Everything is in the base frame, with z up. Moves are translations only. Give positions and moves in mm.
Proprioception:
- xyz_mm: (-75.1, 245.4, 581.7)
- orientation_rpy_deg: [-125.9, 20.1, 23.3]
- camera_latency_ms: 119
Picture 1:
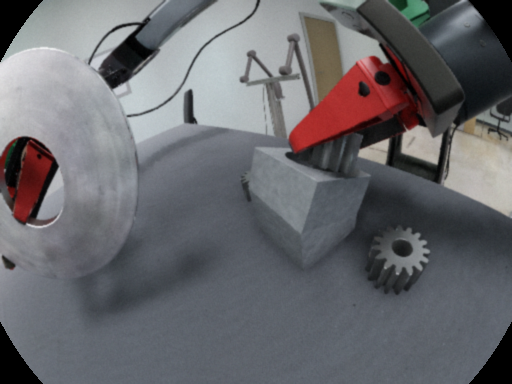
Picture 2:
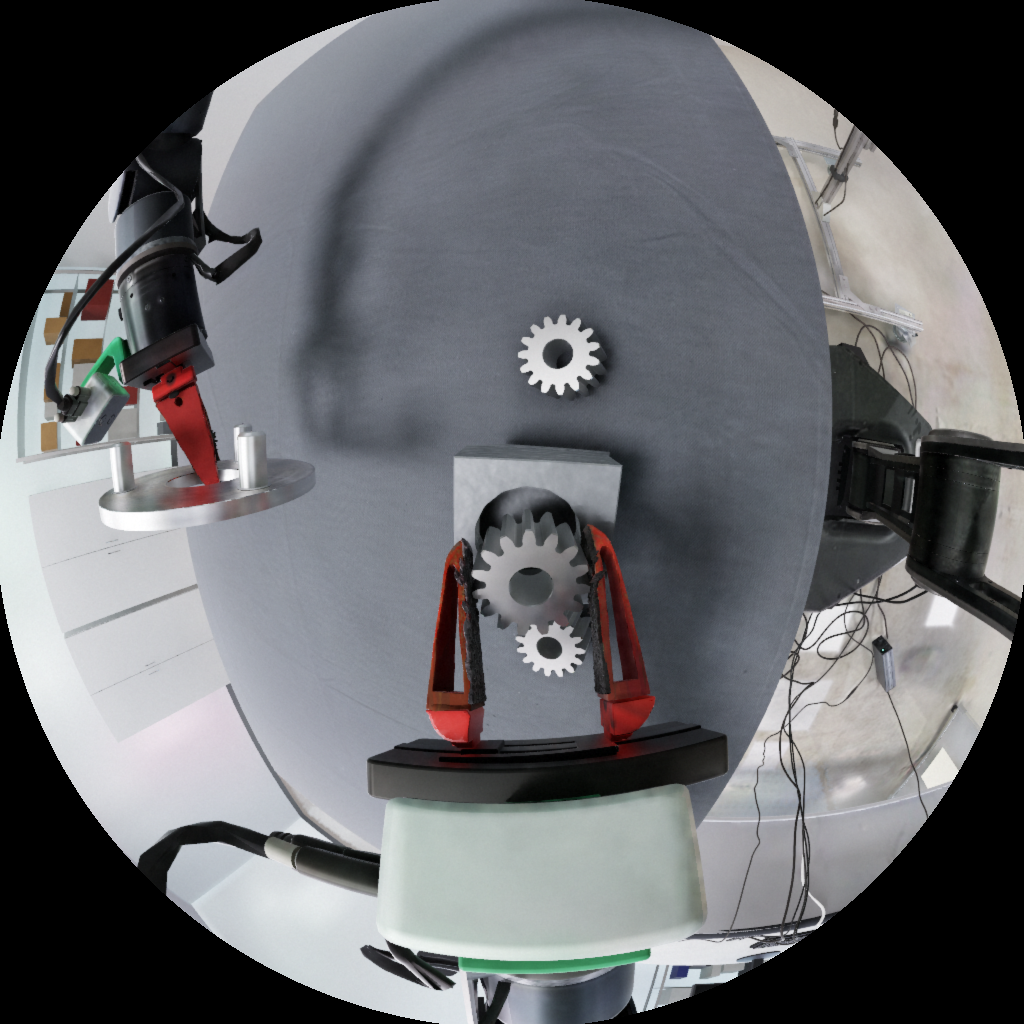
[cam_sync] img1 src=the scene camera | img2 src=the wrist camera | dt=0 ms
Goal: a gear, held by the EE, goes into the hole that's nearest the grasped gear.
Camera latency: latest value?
119 ms

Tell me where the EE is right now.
(-75.1, 245.4, 581.7)
